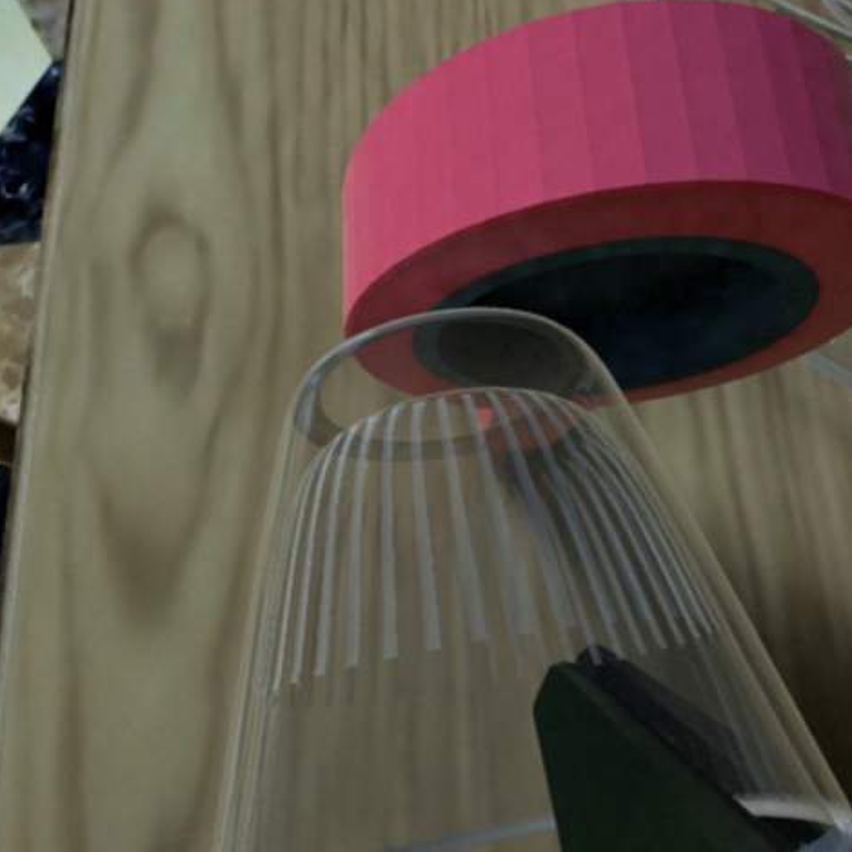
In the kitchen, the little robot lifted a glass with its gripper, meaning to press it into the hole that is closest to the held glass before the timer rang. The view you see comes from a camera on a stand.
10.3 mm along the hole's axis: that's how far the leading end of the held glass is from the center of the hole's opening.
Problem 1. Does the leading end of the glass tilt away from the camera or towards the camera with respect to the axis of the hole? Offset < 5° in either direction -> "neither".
away
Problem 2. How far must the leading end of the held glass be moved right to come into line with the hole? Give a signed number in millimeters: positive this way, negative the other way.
+32
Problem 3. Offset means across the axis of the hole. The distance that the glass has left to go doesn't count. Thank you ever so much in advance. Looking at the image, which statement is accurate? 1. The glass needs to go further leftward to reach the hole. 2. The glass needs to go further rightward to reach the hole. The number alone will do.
2
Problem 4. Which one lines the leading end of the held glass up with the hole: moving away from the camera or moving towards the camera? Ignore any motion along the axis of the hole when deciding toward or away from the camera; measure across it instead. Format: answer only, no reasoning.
away
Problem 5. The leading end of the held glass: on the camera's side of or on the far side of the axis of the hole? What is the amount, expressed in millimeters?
camera's side, 8 mm
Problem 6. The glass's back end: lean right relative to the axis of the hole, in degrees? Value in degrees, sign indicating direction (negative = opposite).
+7
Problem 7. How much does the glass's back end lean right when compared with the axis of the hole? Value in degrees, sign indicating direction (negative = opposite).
+7
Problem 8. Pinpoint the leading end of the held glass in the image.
(443, 389)
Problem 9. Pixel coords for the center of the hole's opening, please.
(604, 337)
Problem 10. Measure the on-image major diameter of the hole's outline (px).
354 px
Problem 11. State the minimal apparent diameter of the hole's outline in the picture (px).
129 px
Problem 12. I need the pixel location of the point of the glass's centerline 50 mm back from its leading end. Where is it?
(490, 665)
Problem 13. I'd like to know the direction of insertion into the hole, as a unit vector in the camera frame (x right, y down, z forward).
[-0.05, -0.96, 0.28]
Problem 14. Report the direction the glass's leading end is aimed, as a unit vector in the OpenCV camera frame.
[-0.15, -0.89, 0.42]
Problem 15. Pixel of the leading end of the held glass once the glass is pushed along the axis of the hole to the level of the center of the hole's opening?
(440, 338)
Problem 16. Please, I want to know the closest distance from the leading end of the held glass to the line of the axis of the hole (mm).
33 mm
